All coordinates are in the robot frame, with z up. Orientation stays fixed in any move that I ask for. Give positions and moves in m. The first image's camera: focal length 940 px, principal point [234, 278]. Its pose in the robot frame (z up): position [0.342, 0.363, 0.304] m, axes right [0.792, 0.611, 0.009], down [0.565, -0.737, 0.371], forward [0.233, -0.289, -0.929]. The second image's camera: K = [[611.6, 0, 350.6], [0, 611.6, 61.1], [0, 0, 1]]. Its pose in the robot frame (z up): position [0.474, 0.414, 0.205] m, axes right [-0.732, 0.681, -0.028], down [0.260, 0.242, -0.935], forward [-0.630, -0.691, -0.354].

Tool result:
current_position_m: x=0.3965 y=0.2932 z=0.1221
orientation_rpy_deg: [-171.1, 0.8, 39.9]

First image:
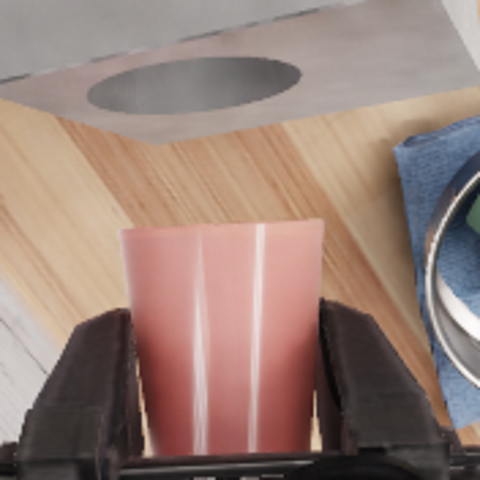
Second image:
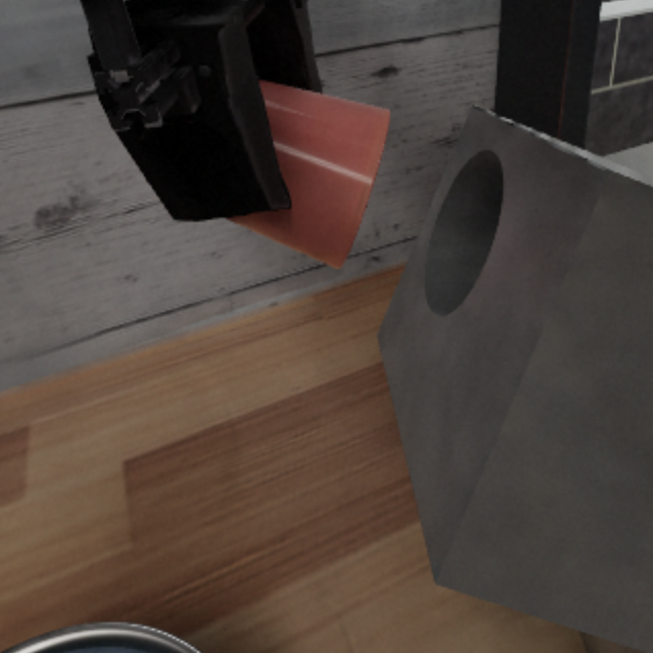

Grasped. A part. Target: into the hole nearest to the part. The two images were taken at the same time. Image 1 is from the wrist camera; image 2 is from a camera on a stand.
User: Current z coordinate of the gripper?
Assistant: 0.1221
